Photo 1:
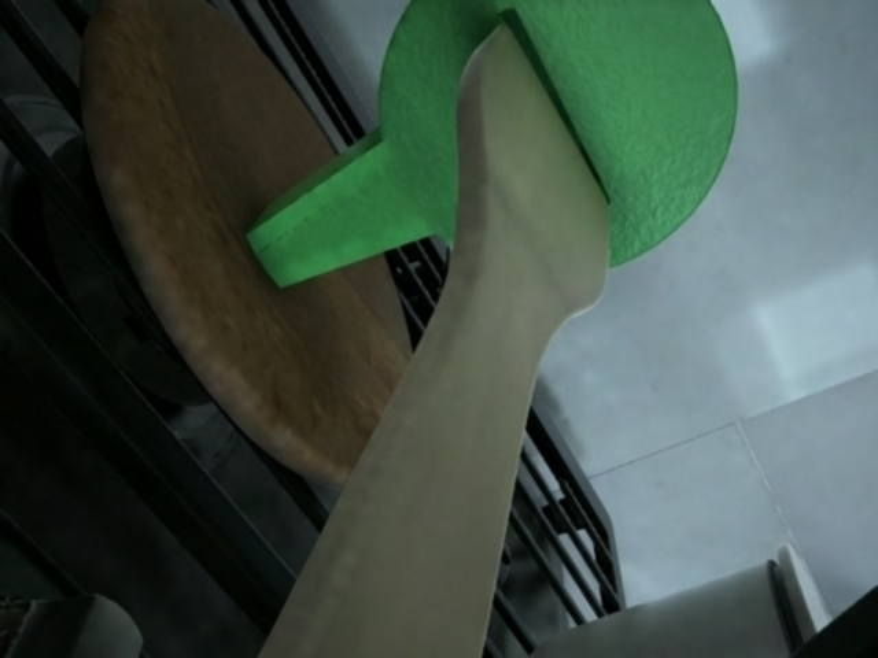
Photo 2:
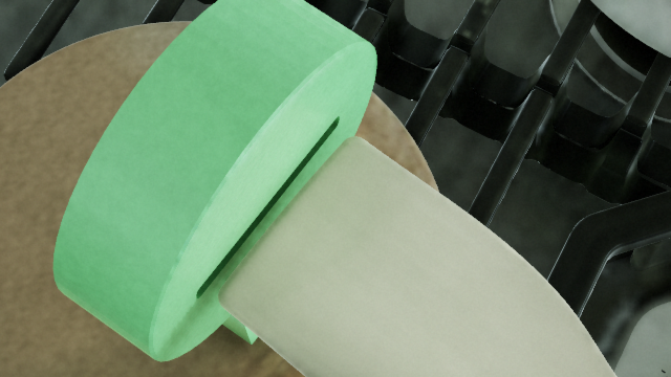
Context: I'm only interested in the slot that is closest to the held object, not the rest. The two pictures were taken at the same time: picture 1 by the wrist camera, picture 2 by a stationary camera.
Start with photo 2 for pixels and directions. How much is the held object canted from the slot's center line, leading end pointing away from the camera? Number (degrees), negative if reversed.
-5
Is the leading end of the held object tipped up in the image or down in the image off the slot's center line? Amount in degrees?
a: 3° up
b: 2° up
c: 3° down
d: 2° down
a
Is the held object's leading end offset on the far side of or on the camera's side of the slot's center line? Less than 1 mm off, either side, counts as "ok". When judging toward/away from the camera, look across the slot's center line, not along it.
ok
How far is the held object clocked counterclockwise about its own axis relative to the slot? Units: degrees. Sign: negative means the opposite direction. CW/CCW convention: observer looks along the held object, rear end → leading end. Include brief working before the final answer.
Across its leading end, its midline runs from [215, 290] to [344, 136]
Matched to the slot, that would run from [216, 288] to [343, 138]
So it's rolled about 3° counterclockwise
So: 3
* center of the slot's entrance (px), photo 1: [554, 113]
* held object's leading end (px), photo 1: [555, 117]
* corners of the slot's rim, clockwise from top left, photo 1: [492, 16], [513, 4], [612, 204], [592, 213]
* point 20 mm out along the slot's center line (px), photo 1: [556, 131]
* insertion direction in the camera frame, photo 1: [0.09, -0.43, 0.90]
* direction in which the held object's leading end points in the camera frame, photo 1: [0.18, -0.44, 0.88]
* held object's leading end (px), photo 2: [281, 211]
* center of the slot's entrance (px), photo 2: [270, 205]
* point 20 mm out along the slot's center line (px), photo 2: [331, 247]
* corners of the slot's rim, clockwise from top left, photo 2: [339, 113], [338, 124], [197, 300], [195, 292]
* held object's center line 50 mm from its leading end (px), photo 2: [432, 327]
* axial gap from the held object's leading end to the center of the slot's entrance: 3.5 mm
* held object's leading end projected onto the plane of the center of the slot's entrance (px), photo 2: [270, 204]
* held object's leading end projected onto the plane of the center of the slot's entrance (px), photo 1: [555, 114]
